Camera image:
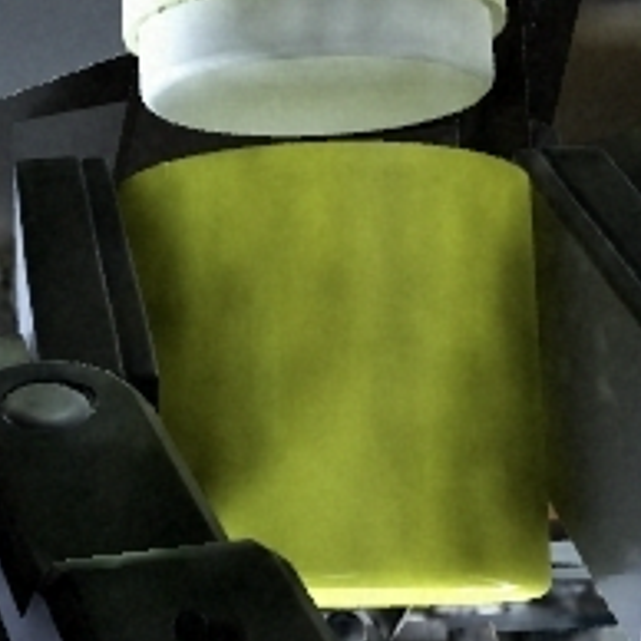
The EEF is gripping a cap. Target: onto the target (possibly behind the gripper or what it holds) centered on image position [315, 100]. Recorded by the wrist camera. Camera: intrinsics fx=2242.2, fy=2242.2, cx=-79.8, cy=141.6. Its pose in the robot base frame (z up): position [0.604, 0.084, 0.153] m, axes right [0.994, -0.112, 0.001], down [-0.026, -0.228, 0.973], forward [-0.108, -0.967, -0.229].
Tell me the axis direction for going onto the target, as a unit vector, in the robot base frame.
[0.00, 0.00, -1.00]
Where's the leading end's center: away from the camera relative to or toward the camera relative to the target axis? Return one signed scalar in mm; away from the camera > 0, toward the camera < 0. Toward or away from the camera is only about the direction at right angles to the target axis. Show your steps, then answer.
Leading end at [318, 189], target at [315, 100]
Gap along the axis ≈ 4.9 mm
Pushed straight on, it lands at [316, 125]
Its miss has a component of 25.7 px away from the camera
Scale that way ≈ 3.26 px/mm
Offset = 25.7 / 3.26 = 7.9 mm
So: +7.9
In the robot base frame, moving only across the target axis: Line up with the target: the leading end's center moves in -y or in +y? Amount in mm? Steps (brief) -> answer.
Move right ≈ 0.1 mm, along [1.00, 0.07, 0.00]
Move away from the camera ≈ -7.9 mm, along [0.07, -1.00, 0.00]
y: 0.1 × 0.07 + -7.9 × -1.0 = 7.9 mm
So: +y, 7.9 mm
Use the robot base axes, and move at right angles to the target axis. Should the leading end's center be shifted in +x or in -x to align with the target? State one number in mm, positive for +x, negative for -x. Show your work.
Move right ≈ 0.1 mm, along [1.00, 0.07, 0.00]
Move away from the camera ≈ -7.9 mm, along [0.07, -1.00, 0.00]
x: 0.1 × 1.0 + -7.9 × 0.07 = -0.5 mm
So: -0.5
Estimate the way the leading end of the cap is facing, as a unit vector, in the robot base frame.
[0.00, -0.01, -1.00]
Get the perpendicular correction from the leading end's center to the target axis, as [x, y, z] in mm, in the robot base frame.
[-0.5, 7.9, 0.0]
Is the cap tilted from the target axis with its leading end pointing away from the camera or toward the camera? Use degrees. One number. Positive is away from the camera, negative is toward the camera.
+1
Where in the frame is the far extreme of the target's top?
[317, 139]
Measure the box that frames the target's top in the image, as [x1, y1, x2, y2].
[143, 54, 495, 140]
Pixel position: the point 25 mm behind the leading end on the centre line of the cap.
[332, 530]
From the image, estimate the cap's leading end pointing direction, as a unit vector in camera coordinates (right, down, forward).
[0.00, -0.97, 0.24]
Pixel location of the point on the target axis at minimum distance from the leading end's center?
[318, 166]
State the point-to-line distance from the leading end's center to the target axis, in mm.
7.9 mm
